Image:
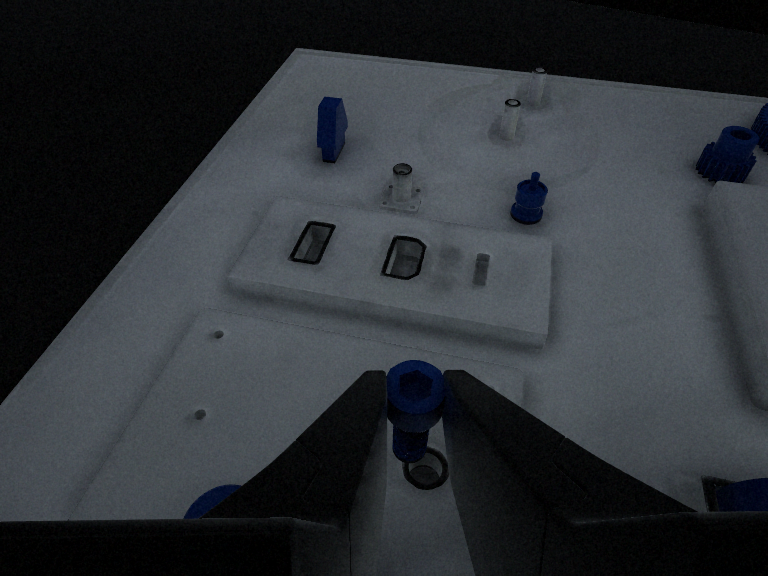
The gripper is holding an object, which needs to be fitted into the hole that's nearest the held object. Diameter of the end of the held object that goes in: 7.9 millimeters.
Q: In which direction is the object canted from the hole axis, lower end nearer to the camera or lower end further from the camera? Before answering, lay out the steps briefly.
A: Lower end at [409, 447]
20 mm back along its center line: [413, 405]
If it were straight, that would be at [412, 402]
The difference has a component of 2.3 px nearer to the camera
At about 4.26 px/mm, that's 2.3 / 4.26 = 0.5 mm
Its top leans asin(0.5 / 20) = 1° that way, so its lower end points further from the camera
Answer: Further
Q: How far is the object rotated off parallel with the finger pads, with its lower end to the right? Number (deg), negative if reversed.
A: 0
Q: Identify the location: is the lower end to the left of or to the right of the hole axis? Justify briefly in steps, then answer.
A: Lower end at [409, 447], hole at [425, 467]
Gap along the axis ≈ 24.1 mm
Pushed straight in, it lands at [406, 489]
Its miss has a component of 16.7 px to the left
Scale that way ≈ 3.72 px/mm
Offset = 16.7 / 3.72 = 4.5 mm
Answer: Left
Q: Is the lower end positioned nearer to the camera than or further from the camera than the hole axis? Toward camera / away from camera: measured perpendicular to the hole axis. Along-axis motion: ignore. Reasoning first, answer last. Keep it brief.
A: Lower end at [409, 447], hole at [425, 467]
Gap along the axis ≈ 24.1 mm
Pushed straight in, it lands at [406, 489]
Its miss has a component of 24.6 px nearer to the camera
Scale that way ≈ 3.58 px/mm
Offset = 24.6 / 3.58 = 6.9 mm
Answer: Nearer
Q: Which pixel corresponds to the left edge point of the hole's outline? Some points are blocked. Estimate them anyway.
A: [408, 465]
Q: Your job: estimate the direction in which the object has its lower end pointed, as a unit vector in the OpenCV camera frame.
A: [-0.01, 0.66, 0.75]
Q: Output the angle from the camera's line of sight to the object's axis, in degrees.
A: 25°
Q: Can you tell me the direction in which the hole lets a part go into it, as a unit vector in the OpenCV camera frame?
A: [0.00, 0.68, 0.73]
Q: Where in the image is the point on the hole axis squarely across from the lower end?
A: [430, 423]
